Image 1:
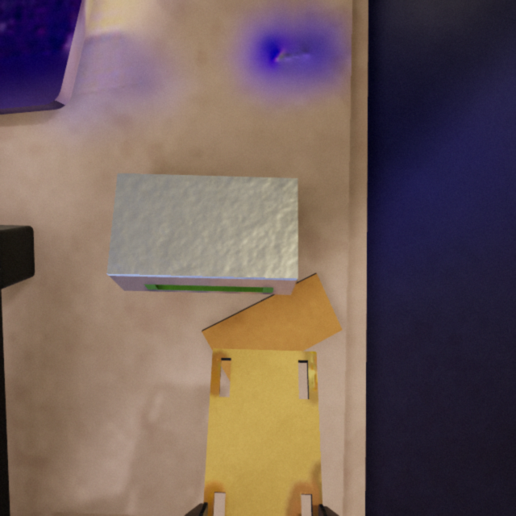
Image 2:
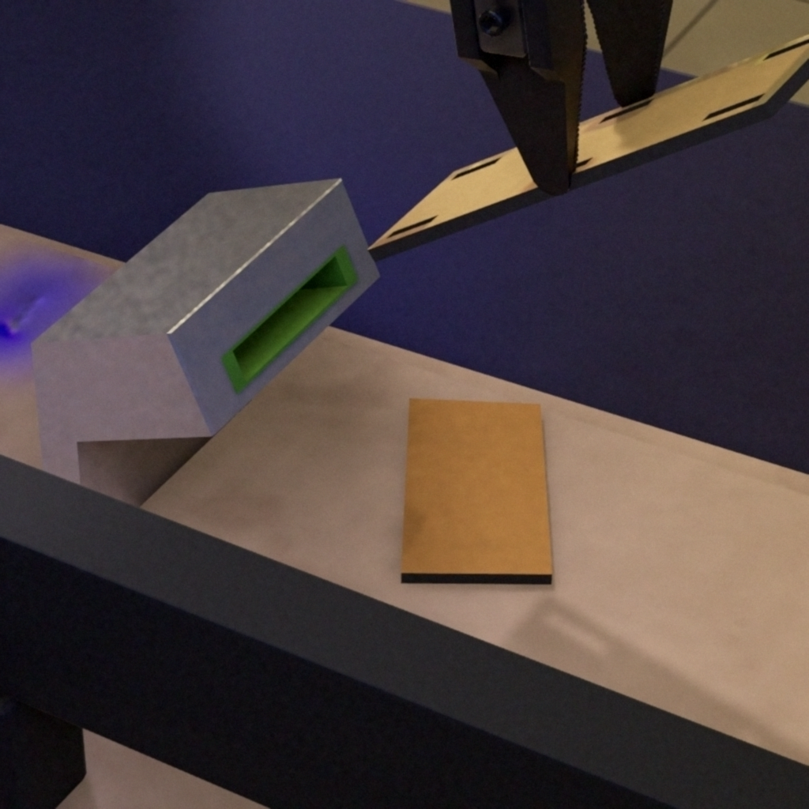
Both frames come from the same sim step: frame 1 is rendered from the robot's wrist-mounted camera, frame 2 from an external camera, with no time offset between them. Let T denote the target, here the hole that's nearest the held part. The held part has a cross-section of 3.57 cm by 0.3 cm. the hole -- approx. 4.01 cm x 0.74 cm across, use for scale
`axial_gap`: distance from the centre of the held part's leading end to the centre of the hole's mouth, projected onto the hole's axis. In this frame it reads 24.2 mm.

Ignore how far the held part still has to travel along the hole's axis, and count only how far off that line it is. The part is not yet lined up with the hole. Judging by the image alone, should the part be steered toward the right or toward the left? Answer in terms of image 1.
Toward the left

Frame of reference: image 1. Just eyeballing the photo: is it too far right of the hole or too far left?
It's too far right.

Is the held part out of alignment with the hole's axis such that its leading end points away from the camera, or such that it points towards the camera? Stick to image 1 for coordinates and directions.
away

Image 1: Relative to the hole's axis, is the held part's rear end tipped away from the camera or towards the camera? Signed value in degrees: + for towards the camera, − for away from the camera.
12

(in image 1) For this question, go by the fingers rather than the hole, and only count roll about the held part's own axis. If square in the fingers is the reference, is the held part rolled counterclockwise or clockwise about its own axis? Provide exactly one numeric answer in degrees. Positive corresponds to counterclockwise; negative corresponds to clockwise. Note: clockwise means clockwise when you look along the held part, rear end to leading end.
-2

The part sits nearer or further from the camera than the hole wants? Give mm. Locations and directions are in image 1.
Nearer, 11 mm.

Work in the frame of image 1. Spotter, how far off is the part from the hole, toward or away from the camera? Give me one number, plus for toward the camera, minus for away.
+11 mm
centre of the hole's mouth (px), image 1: (209, 288)
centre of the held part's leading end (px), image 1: (264, 351)
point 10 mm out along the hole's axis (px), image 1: (208, 314)
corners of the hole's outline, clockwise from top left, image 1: (154, 284), (263, 287), (262, 292), (158, 289)
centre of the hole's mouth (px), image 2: (291, 317)
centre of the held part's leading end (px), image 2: (414, 216)
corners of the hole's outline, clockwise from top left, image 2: (232, 350), (335, 255), (347, 285), (245, 382)
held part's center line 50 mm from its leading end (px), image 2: (593, 148)
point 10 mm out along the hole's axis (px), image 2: (328, 314)
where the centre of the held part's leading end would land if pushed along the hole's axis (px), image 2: (325, 225)
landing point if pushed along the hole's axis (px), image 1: (265, 283)
